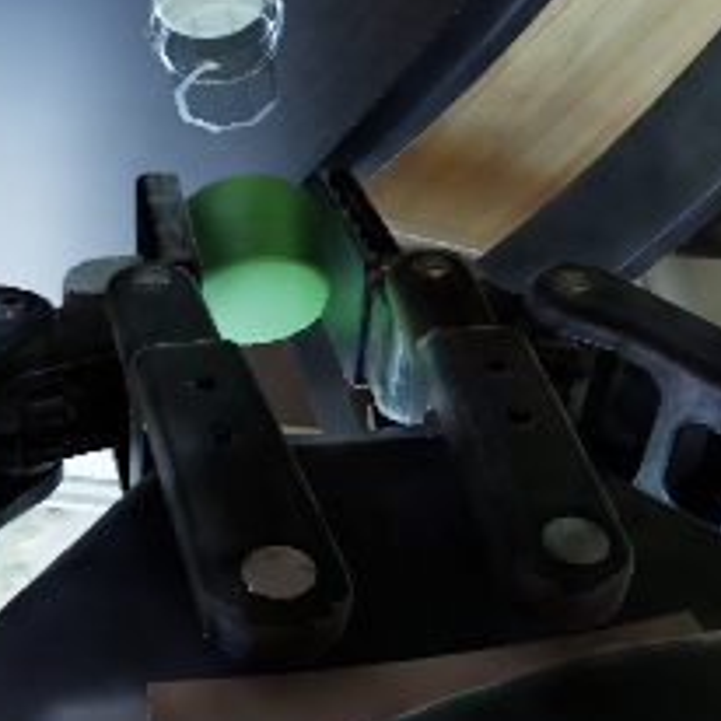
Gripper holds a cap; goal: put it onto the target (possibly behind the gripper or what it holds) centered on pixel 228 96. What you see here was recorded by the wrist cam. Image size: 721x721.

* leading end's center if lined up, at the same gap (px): (246, 210)
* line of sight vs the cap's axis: 50 degrees
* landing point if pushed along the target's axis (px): (227, 107)
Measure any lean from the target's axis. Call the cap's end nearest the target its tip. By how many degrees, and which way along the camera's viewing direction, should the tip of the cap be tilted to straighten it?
6° toward the camera
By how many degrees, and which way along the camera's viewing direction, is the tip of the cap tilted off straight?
6° away from the camera
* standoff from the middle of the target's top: 26.0 mm
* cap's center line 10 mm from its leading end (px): (251, 267)
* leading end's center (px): (244, 221)
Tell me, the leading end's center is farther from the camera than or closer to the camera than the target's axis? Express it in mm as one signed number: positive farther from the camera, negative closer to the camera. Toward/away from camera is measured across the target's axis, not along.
3.3
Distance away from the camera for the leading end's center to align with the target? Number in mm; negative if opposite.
-3.3
